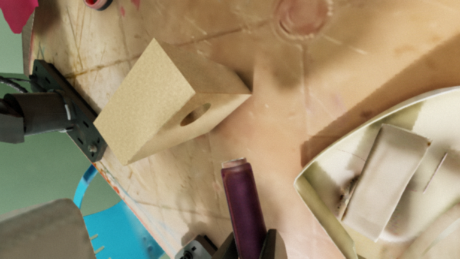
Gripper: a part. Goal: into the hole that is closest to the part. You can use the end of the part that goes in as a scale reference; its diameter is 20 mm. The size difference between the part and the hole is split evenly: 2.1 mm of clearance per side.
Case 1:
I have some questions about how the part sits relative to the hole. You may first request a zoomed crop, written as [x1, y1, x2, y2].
[140, 9, 390, 259]
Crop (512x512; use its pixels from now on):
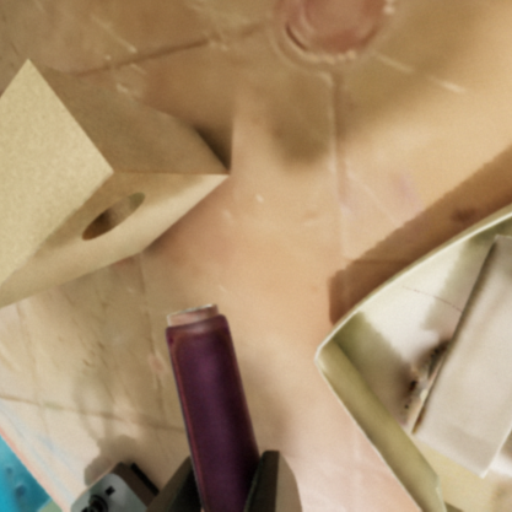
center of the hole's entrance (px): (114, 216)
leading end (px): (192, 309)
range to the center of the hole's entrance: 11.9 cm
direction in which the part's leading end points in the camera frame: [-0.22, -0.97, 0.10]
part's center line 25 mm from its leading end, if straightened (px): (241, 375)
